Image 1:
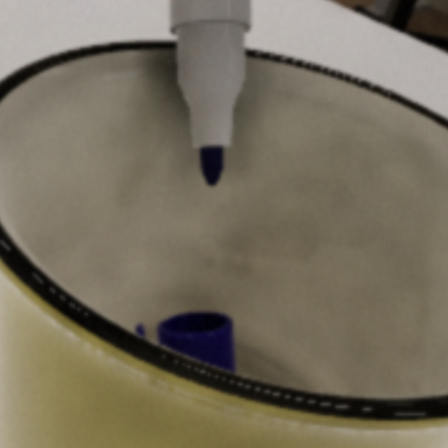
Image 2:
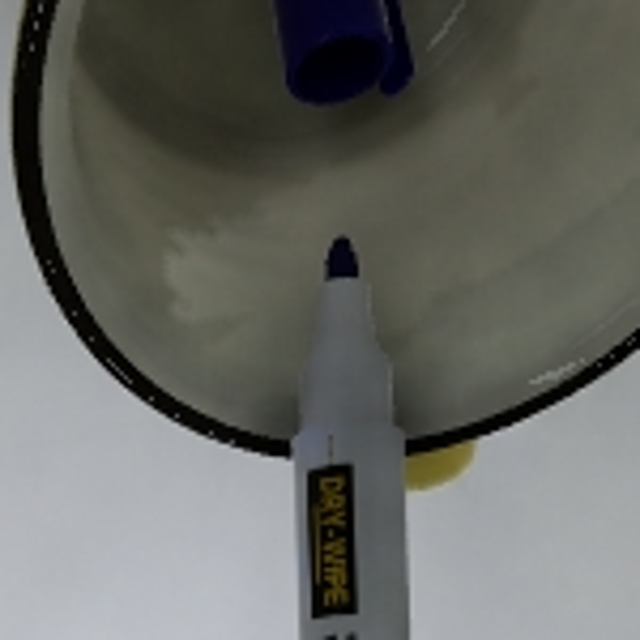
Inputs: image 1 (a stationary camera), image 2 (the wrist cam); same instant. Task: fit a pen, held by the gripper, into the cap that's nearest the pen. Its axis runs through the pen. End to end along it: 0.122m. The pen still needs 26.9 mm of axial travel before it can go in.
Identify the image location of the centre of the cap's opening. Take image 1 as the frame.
(194, 322)
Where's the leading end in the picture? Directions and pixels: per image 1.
(212, 186)
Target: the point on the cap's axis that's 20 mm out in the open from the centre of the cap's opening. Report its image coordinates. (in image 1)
(186, 225)
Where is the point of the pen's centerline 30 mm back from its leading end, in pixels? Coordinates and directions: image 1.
(210, 21)
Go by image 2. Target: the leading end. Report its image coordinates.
(340, 236)
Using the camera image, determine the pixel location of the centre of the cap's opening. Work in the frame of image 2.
(339, 69)
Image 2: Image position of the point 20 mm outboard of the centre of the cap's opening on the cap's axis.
(364, 196)
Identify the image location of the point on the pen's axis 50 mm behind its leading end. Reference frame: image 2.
(353, 593)
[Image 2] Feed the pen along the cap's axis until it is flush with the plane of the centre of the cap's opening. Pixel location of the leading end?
(307, 61)
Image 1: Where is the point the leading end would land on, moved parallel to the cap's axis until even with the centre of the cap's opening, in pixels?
(222, 319)
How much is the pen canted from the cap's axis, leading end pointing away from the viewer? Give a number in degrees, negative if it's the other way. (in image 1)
-8
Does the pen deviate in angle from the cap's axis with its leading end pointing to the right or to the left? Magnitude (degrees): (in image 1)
Left, 4°
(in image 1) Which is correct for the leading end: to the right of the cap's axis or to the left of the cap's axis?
Right
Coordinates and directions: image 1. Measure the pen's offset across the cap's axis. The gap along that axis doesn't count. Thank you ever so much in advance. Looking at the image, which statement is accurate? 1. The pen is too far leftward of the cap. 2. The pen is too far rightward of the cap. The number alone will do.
2
